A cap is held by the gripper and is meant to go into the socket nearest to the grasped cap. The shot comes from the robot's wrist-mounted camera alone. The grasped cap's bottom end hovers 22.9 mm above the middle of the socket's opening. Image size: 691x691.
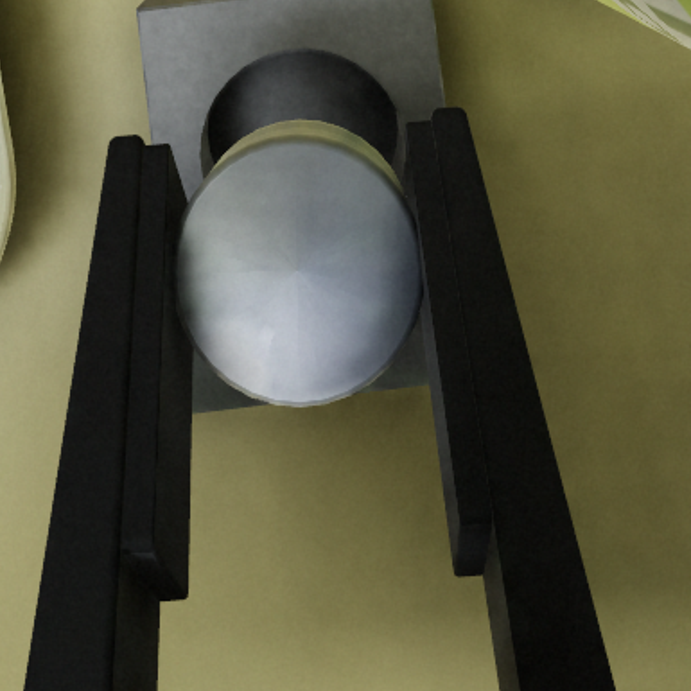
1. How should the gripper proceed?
Swing the cap's rear end 9 degrees away from the camera, pivoting on its leading end. Move the cap 4 mm towards the camera. Then push it straight in.
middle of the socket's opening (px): [302, 152]
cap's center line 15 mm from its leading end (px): [299, 256]
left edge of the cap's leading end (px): [193, 231]
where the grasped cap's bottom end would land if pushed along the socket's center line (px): [302, 178]
